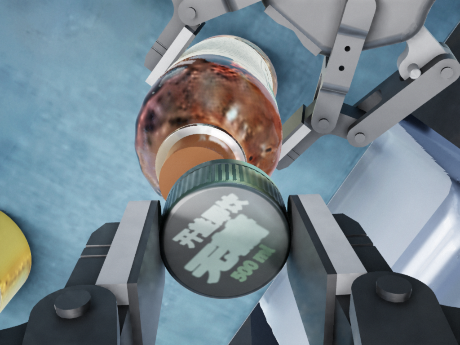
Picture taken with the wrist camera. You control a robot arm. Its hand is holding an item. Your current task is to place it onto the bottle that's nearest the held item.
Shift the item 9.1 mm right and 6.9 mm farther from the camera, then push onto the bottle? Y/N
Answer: No. That move goes the wrong way. Swing the item's rear end 4° left, pivoting on its leading end. Move the item 9.1 mm left and 6.9 mm farther from the camera. Then slide it straight on.
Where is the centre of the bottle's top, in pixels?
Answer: [196, 183]
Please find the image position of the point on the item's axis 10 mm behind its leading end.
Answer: [226, 233]
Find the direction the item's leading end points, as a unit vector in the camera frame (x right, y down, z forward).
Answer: [-0.05, -0.34, 0.94]
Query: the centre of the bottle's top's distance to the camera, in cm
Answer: 15.9 cm
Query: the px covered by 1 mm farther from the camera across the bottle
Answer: 2.8
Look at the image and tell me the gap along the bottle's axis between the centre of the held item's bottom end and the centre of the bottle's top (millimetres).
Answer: 35.7
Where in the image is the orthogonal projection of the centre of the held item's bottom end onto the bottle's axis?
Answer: [186, 234]
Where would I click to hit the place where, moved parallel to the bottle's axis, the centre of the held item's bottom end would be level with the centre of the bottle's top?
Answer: [227, 167]
